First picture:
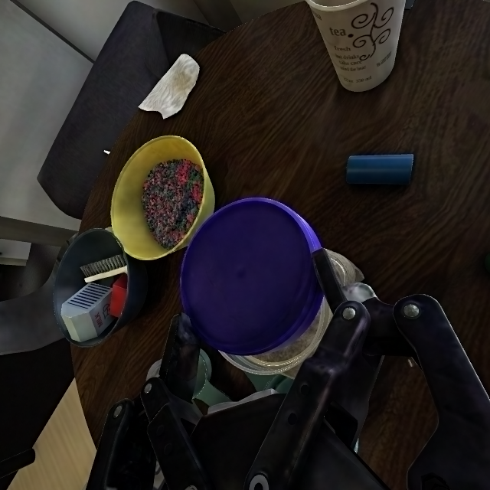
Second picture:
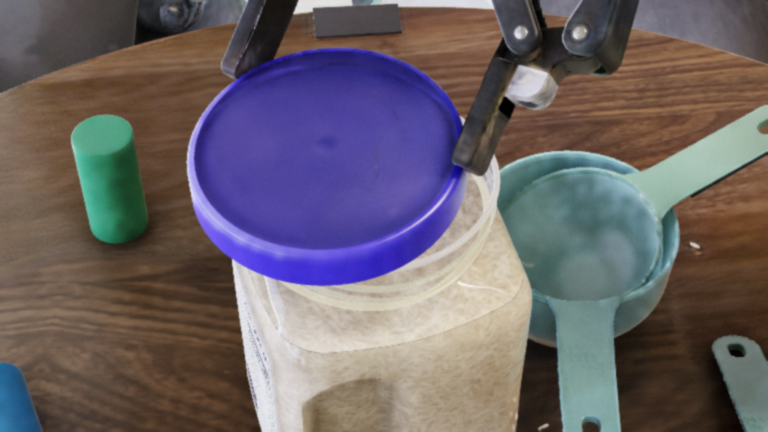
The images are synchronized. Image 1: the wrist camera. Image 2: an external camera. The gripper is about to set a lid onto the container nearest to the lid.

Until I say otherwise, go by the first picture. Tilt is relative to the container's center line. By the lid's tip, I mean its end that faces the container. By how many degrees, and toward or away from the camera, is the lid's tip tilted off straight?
2 degrees, toward the camera.
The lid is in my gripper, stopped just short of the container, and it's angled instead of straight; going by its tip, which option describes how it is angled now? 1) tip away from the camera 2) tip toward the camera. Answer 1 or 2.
2
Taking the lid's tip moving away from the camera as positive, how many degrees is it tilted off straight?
-2°
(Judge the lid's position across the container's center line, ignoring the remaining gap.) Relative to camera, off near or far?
Near
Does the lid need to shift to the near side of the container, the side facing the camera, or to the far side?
far
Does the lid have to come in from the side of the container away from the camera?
No
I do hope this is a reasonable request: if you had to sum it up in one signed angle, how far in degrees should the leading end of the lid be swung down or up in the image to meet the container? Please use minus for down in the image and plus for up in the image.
+5°
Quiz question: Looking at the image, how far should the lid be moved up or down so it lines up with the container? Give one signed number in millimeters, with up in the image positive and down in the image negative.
-18.2 mm
